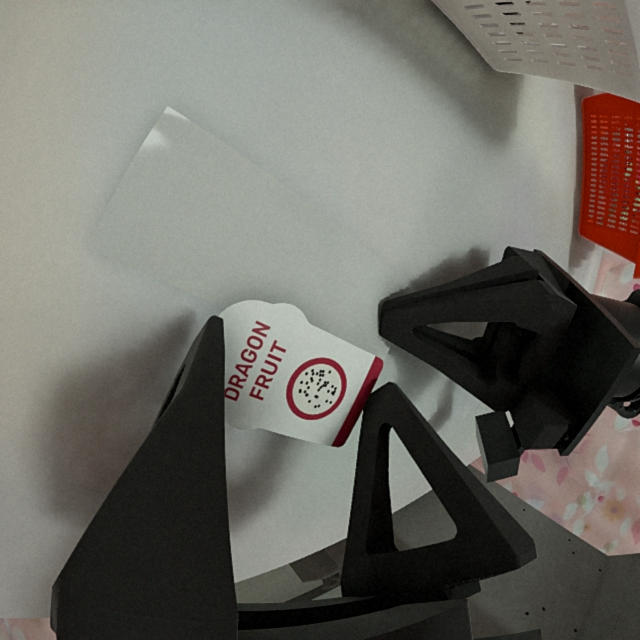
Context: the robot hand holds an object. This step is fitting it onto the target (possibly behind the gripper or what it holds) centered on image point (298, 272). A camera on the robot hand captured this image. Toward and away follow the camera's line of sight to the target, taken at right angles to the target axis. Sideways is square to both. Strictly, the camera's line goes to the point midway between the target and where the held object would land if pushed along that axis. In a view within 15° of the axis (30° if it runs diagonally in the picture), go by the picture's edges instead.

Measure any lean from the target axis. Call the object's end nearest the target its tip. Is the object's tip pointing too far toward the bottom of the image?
Yes

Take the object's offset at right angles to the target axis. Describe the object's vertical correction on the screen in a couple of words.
Move it up

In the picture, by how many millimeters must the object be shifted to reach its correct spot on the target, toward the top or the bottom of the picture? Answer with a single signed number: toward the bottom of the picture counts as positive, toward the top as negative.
-32.2 mm

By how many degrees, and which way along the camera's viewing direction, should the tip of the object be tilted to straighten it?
15.1° toward the camera
